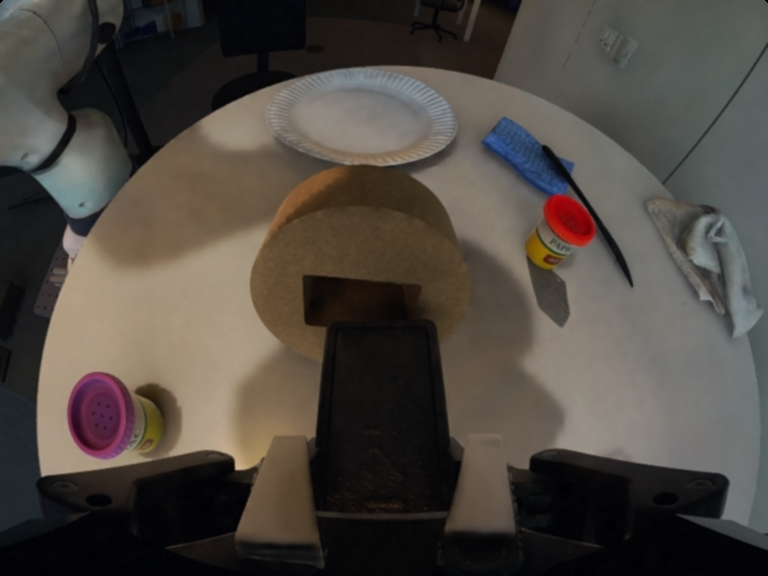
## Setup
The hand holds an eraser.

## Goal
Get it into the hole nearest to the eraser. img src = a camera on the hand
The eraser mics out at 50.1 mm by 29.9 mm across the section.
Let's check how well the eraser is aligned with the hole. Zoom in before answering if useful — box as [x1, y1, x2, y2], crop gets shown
[220, 210, 580, 570]
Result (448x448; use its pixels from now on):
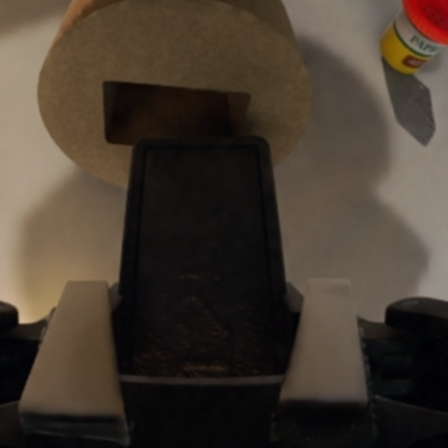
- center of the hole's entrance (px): (173, 120)
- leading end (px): (201, 157)
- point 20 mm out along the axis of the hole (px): (172, 160)
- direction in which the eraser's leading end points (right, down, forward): [-0.01, -0.74, 0.67]
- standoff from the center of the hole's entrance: 10.7 mm
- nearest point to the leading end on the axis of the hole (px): (172, 140)
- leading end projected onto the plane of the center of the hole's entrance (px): (200, 136)
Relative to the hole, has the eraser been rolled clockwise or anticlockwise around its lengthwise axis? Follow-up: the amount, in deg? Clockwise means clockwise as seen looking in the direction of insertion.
8° anticlockwise
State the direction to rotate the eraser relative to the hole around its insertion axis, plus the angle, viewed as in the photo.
clockwise, 8°
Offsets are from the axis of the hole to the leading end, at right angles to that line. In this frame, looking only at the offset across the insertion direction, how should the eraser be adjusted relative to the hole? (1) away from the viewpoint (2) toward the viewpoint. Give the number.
2
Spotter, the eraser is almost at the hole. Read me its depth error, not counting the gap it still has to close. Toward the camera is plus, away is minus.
-9.6 mm
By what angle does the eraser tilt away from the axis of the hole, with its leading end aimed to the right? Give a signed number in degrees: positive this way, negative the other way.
0
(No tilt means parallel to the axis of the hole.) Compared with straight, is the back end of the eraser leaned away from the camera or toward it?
Away from the camera
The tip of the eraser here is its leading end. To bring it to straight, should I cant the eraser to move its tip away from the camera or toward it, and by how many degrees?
Tip away from the camera, 5°
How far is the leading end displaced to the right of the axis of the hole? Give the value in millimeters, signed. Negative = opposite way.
10.9
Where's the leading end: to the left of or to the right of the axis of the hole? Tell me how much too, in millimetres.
10.9 mm right
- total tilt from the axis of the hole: 5°
